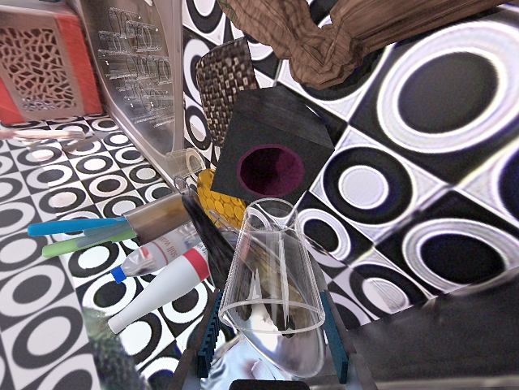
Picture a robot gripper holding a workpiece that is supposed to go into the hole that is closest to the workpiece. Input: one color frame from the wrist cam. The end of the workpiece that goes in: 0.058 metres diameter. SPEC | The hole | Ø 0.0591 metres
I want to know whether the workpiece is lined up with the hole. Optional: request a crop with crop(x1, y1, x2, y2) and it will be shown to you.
crop(120, 90, 420, 390)
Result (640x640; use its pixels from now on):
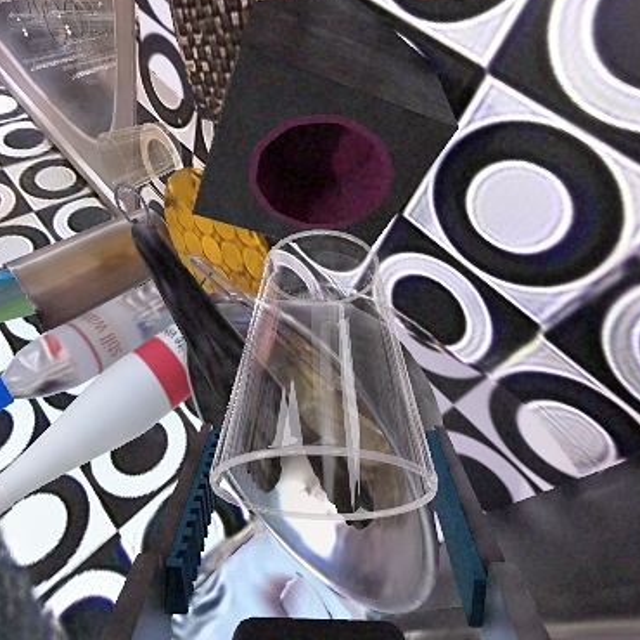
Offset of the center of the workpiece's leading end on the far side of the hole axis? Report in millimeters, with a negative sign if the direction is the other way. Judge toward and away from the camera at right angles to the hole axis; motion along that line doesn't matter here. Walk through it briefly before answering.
Leading end at x=321, y=269, hole at x=319, y=178
Gap along the axis ≈ 31.9 mm
Pushed straight in, it lands at x=321, y=220
Its miss has a component of 42.1 px away from the camera
Scale that way ≈ 1.57 px/mm
Offset = 42.1 / 1.57 = 26.8 mm
Final answer: +26.8
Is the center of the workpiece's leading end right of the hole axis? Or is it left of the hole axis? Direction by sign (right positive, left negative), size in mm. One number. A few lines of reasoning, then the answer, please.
Leading end at x=321, y=269, hole at x=319, y=178
Gap along the axis ≈ 31.9 mm
Pushed straight in, it lands at x=321, y=220
Its miss has a component of 1.8 px right
Scale that way ≈ 2.07 px/mm
Offset = 1.8 / 2.07 = 0.9 mm
Final answer: +0.9
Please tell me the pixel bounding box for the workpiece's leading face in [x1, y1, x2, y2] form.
[264, 228, 379, 303]
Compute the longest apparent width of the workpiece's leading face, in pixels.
116 px
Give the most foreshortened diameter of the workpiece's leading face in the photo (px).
74 px
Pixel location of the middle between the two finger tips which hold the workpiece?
x=321, y=447
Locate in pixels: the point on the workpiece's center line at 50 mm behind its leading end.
x=321, y=373
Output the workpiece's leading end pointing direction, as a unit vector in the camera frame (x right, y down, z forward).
[0.04, -0.70, 0.71]
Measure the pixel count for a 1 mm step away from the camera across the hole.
1.7
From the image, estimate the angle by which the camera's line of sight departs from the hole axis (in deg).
38°
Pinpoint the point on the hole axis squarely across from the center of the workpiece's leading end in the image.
x=319, y=226
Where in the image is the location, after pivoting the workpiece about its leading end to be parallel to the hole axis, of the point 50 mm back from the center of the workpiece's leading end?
x=321, y=373
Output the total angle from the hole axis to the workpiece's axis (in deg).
0°
